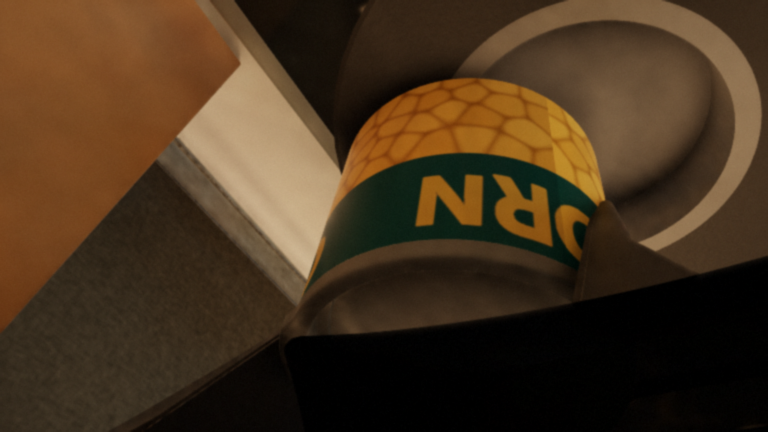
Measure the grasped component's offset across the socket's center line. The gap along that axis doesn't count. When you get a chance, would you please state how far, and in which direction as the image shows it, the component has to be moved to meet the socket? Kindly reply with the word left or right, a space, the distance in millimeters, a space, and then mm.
right 29.2 mm

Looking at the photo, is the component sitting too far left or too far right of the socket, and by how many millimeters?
Too far left, 29.2 mm

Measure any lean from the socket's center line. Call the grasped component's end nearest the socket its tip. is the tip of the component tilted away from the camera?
no

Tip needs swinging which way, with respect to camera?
Away from the camera.

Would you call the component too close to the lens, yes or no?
No

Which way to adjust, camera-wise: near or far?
Near.
